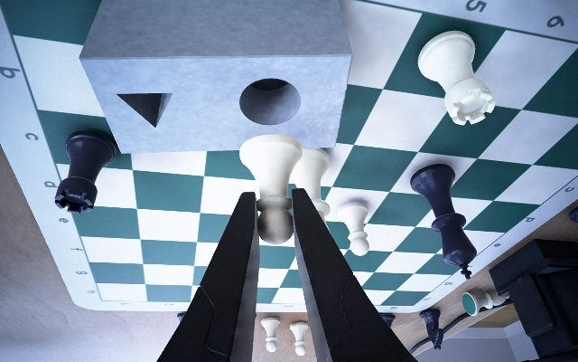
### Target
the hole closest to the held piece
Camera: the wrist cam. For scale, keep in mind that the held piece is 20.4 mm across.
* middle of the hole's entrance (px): (270, 103)
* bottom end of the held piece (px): (270, 148)
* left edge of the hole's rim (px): (239, 104)
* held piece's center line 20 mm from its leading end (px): (274, 204)
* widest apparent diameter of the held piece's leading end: 62 px
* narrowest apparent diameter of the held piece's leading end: 30 px
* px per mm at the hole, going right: 2.9
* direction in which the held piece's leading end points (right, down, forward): [-0.07, -0.91, 0.40]
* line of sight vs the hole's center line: 41.7°
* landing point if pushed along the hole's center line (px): (268, 112)
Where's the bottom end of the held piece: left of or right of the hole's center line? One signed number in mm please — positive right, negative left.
-0.7
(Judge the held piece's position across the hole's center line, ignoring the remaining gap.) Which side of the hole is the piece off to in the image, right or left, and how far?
Left, 0.7 mm
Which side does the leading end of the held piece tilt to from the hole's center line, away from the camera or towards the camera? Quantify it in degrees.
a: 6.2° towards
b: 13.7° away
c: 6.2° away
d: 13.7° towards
d
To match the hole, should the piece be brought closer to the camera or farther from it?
Closer
